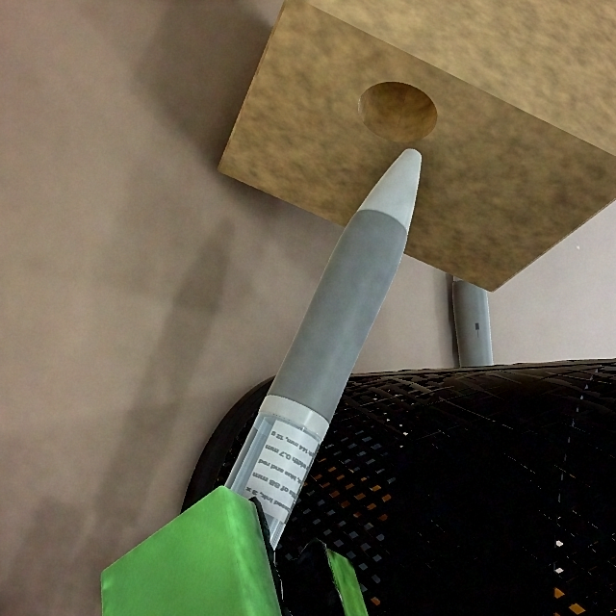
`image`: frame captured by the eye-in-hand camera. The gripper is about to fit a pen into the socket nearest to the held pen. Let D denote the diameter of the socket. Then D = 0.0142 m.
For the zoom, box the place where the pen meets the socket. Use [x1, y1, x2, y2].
[276, 20, 616, 360]
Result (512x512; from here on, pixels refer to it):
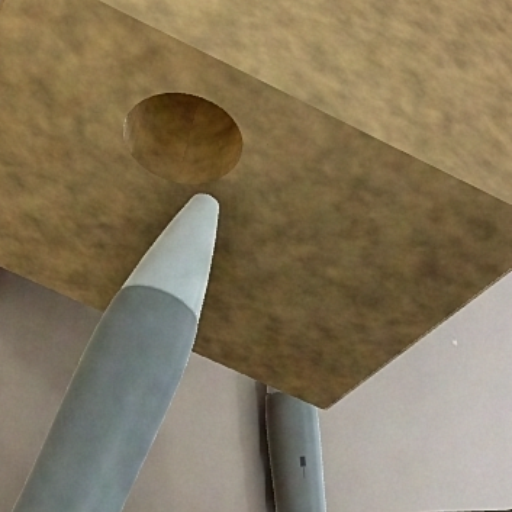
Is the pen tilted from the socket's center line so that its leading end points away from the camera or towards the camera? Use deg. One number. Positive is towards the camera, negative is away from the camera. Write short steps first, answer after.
If it were straight, the pen would be seen about 48° from end-on
It's seen about 56° from end-on
Its back end leans 56 - 48 = 8° away from the camera, so its leading end points towards the camera
Answer: 8
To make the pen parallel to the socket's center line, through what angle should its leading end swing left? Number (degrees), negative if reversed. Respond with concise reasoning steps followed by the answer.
Leading end at [206, 202]
30 mm back along its center line: [107, 418]
If it were straight, that would be at [150, 414]
The difference has a component of 40.4 px left
At about 9.46 px/mm, that's 40.4 / 9.46 = 4.3 mm
Its back end leans asin(4.3 / 30) = 8° that way, so its leading end points right
Answer: 8
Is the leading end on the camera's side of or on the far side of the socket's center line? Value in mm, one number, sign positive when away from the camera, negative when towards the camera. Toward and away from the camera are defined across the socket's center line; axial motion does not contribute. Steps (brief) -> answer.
Leading end at [206, 202], socket at [182, 140]
Gap along the axis ≈ 5.2 mm
Pushed straight in, it lands at [214, 170]
Its miss has a component of 21.1 px away from the camera
Scale that way ≈ 6.13 px/mm
Offset = 21.1 / 6.13 = 3.4 mm
Answer: 3.4
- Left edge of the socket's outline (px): [123, 125]
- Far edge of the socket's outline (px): [172, 181]
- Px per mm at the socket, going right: 8.6
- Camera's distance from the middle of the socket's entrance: 13.5 cm
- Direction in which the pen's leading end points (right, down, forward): [0.40, -0.85, 0.34]
